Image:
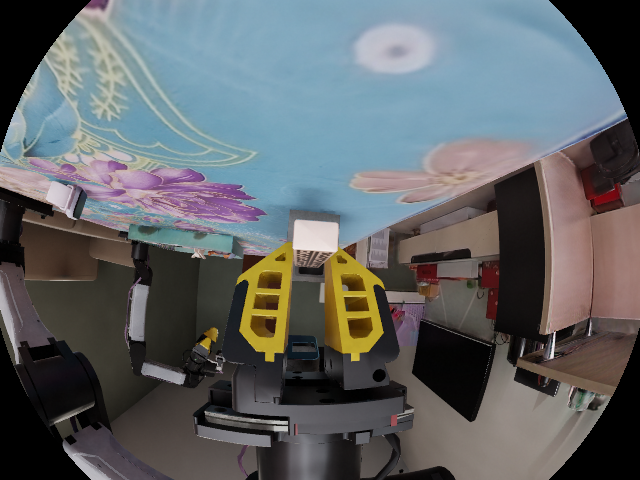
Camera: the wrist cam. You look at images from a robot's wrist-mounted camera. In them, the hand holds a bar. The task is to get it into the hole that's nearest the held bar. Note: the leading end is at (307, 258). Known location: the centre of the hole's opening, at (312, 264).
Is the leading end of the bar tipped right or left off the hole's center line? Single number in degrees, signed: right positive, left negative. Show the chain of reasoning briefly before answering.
Leading end at (307, 258)
50 mm back along its center line: (311, 247)
If it were straight, that would be at (307, 253)
The difference has a component of 3.1 px right
At about 1.9 px/mm, that's 3.1 / 1.9 = 1.6 mm
Its rear end leans asin(1.6 / 50) = 2° that way, so its leading end points left
Final answer: -2
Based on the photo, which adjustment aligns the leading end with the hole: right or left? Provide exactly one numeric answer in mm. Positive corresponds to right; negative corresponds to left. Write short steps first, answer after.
Leading end at (307, 258), hole at (312, 264)
Gap along the axis ≈ 5.2 mm
Pushed straight in, it lands at (307, 259)
Its miss has a component of 5.7 px left
Scale that way ≈ 1.31 px/mm
Offset = 5.7 / 1.31 = 4.4 mm
Final answer: 4.4
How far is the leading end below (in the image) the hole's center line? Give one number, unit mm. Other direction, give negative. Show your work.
Leading end at (307, 258), hole at (312, 264)
Gap along the axis ≈ 5.2 mm
Pushed straight in, it lands at (307, 259)
Its miss has a component of 5.3 px toward the top of the picture
Scale that way ≈ 1.3 px/mm
Offset = 5.3 / 1.3 = 4.1 mm
Final answer: -4.1
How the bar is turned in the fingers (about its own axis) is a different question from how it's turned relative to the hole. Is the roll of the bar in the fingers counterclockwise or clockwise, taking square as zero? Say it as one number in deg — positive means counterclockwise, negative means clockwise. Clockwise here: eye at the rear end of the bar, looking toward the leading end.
-2
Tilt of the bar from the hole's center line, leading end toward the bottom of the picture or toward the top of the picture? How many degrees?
down, 4 deg
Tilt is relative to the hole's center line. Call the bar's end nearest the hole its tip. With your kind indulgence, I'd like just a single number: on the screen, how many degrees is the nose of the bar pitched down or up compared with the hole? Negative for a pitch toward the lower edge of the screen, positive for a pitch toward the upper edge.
-4°
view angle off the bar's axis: 7 deg
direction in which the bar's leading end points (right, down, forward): [-0.10, 0.20, 0.98]
